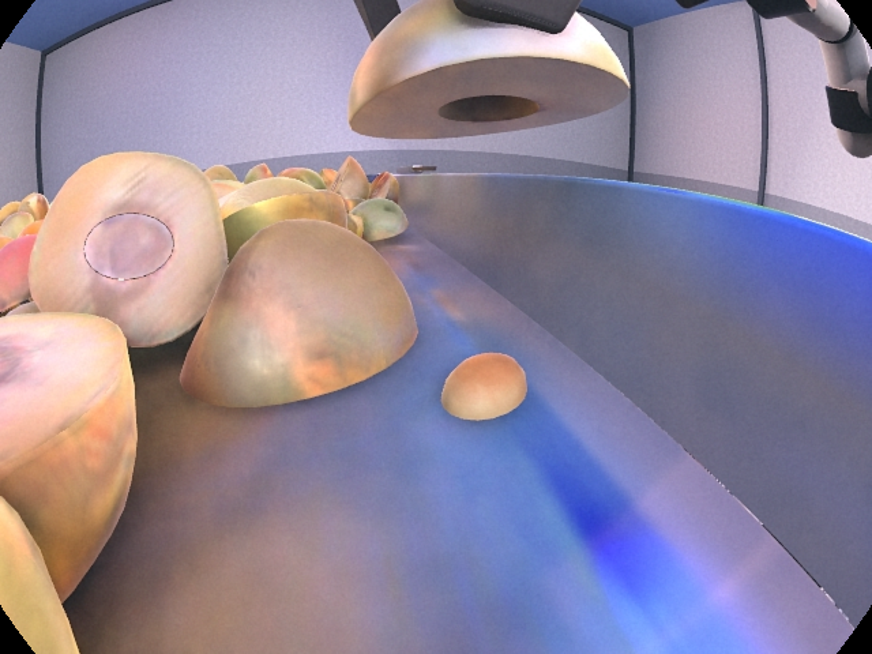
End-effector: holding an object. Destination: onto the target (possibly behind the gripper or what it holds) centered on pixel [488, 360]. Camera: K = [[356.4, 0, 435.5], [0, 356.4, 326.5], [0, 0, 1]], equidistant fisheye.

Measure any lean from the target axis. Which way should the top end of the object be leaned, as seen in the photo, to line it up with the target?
Right

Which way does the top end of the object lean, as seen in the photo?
Left
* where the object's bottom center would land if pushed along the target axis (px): (480, 349)
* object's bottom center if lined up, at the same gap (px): (500, 105)
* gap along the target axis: 53.3 mm

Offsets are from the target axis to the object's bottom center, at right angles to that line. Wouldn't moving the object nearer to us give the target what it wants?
Yes

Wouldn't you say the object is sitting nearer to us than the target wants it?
No

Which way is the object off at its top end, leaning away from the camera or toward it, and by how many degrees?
Away from the camera, 3.8°
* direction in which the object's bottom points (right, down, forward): [0.15, 0.93, 0.32]
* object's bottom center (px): (490, 110)
